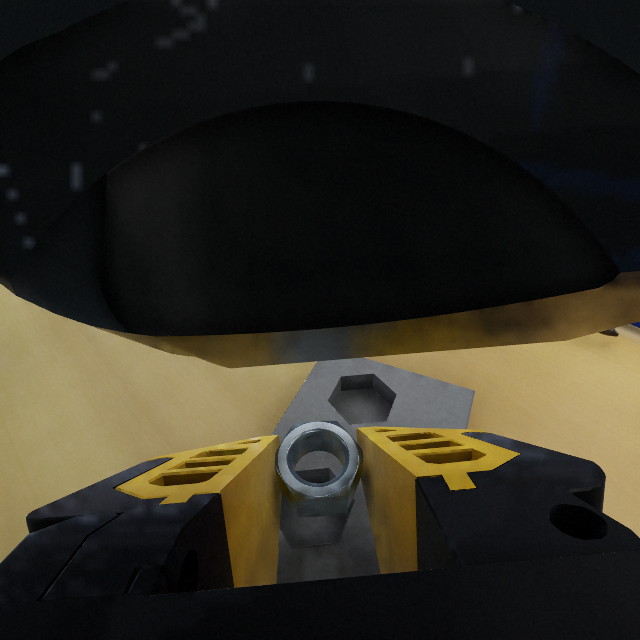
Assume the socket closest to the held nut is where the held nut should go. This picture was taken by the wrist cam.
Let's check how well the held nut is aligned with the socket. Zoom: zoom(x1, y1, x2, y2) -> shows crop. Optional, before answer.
zoom(250, 400, 450, 600)
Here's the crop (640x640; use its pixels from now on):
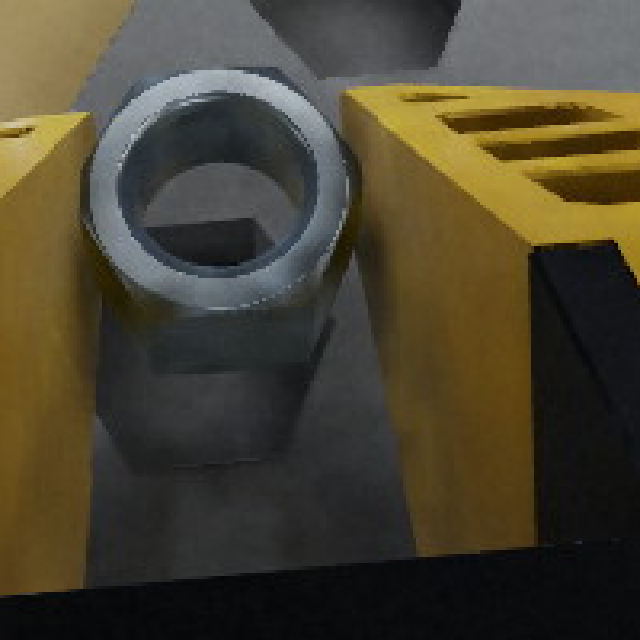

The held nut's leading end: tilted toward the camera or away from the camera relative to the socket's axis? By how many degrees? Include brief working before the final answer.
Leading end at (221, 245)
10 mm back along its center line: (218, 188)
If it were straight, that would be at (216, 186)
The difference has a component of 2.3 px toward the camera
At about 10.9 px/mm, that's 2.3 / 10.9 = 0.2 mm
Its rear end leans asin(0.2 / 10) = 1° that way, so its leading end points away from the camera
=> 1° away

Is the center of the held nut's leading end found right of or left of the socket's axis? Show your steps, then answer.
Leading end at (221, 245), socket at (197, 335)
Gap along the axis ≈ 17.5 mm
Pushed straight in, it lands at (228, 334)
Its miss has a component of 30.3 px right
Scale that way ≈ 10.19 px/mm
Offset = 30.3 / 10.19 = 3.0 mm
=> Right
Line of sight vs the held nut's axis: 27°
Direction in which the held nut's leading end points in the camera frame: [0.02, 0.74, 0.67]
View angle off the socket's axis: 24°
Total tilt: 1°
